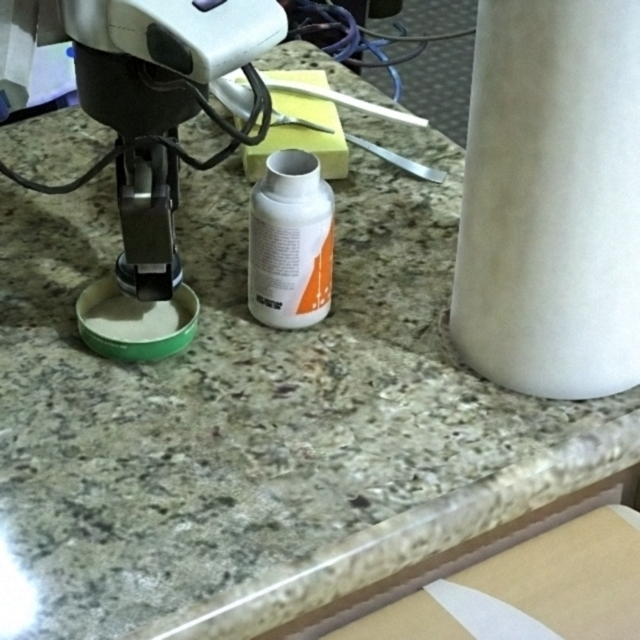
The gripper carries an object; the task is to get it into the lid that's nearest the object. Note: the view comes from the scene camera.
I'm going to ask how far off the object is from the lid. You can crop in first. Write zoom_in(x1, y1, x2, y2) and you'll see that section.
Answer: zoom_in(30, 160, 280, 410)
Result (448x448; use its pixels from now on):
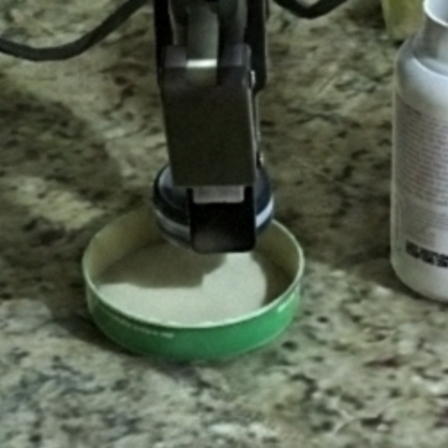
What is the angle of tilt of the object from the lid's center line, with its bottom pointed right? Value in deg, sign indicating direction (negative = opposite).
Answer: 1.5
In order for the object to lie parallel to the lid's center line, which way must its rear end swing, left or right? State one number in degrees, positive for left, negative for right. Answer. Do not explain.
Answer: -1.5
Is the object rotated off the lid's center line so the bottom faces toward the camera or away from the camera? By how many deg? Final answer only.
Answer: Away, 4.0°
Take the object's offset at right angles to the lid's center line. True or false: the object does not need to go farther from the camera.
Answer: True
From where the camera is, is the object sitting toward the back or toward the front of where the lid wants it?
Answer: back
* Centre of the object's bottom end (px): [213, 216]
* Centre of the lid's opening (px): [193, 261]
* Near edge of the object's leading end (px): [214, 253]
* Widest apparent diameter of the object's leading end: 119 px
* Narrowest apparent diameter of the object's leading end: 73 px
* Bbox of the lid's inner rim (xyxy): [86, 202, 298, 322]
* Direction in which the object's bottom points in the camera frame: [-0.01, 0.78, 0.63]
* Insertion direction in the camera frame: [-0.03, 0.82, 0.57]
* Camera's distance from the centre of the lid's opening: 130.1 cm
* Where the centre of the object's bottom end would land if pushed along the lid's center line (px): [213, 225]
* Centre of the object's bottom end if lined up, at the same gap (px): [192, 252]
